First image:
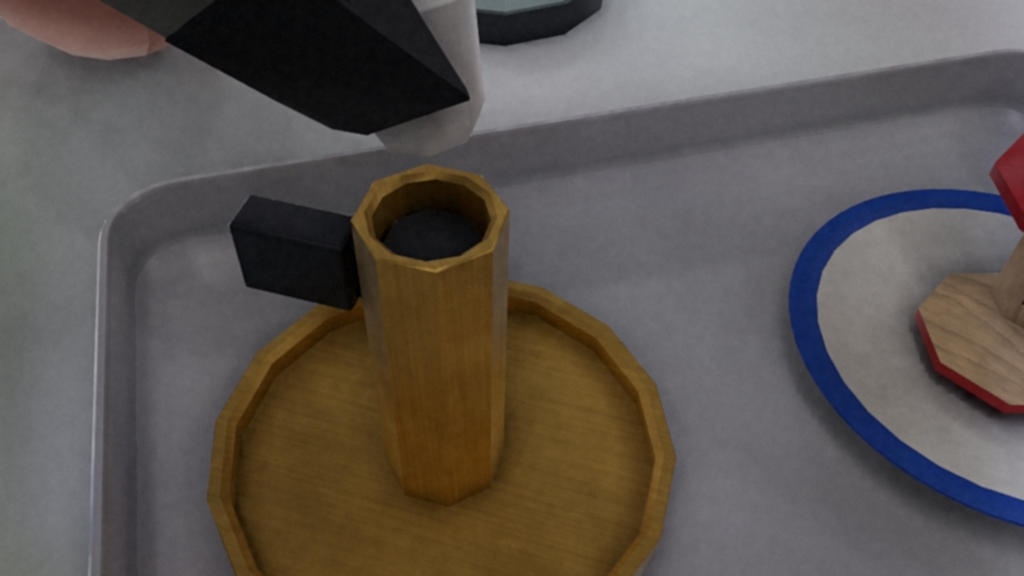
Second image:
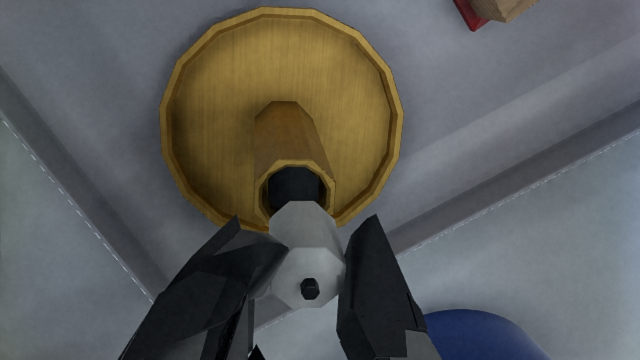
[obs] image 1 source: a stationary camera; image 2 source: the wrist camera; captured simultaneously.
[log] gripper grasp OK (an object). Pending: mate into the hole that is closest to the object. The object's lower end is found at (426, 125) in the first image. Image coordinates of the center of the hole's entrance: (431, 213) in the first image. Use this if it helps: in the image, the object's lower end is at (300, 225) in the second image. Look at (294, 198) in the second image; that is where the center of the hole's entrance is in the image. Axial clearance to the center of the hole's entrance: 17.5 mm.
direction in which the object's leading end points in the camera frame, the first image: [0.06, 0.69, 0.72]
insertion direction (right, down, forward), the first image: [-0.02, 0.68, 0.74]
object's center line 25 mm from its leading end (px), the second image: (309, 287)
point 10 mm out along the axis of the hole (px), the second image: (297, 213)
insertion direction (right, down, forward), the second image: [-0.11, -0.37, 0.92]
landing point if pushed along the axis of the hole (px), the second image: (295, 197)
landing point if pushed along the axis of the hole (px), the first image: (431, 215)
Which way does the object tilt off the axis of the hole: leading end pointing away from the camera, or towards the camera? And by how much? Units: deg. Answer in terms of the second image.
towards, 5°
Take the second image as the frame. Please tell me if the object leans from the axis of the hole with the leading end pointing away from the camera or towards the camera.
towards
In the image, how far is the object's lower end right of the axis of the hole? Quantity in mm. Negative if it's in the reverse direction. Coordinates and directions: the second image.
0.4
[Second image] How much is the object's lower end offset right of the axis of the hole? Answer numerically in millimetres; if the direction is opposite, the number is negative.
0.4
